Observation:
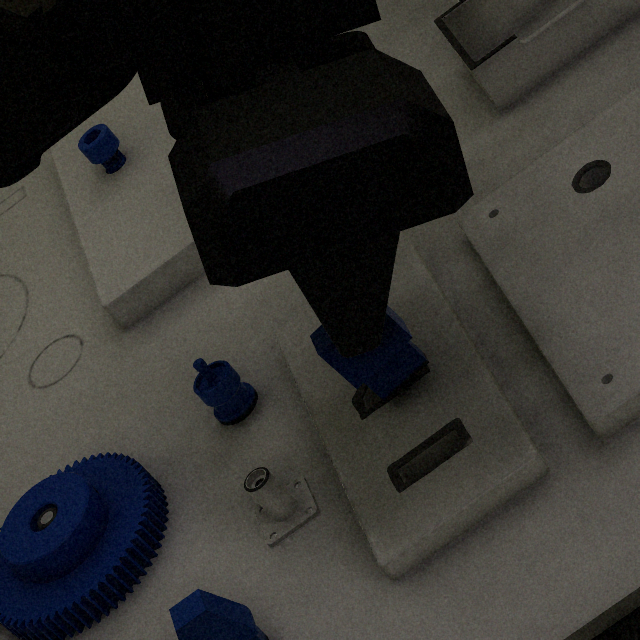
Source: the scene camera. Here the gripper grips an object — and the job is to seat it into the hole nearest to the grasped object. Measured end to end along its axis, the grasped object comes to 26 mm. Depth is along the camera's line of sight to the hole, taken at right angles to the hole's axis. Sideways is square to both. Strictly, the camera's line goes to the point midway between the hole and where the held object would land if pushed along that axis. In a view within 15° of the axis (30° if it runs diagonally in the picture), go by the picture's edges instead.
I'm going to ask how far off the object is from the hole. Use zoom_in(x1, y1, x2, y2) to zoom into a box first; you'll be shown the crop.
zoom_in(320, 310, 490, 480)
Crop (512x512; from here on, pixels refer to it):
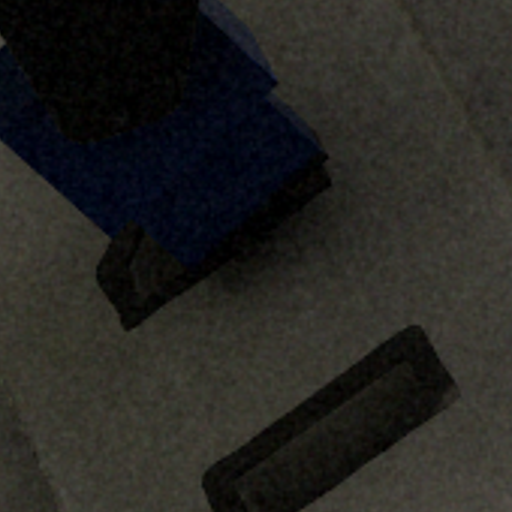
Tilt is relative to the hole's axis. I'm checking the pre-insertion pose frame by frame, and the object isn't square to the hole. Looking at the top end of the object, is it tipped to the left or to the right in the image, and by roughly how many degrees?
To the left, about 7°
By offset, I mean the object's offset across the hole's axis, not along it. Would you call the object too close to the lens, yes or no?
Yes
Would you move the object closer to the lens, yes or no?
No
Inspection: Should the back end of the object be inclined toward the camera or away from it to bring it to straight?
The back end should be inclined 8° toward the camera.
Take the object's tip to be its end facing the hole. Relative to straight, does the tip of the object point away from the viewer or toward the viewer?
toward
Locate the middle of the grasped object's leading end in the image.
(254,199)
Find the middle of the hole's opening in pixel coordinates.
(205,215)
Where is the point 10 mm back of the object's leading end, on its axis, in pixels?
(182,134)
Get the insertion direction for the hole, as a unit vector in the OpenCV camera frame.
[0.54, 0.63, 0.56]
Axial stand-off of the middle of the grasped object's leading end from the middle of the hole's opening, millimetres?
3.1 mm
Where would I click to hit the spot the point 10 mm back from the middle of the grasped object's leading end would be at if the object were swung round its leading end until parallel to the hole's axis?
(198,132)
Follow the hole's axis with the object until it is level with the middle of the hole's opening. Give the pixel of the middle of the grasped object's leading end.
(271,219)
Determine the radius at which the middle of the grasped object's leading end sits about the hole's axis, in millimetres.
8.3 mm
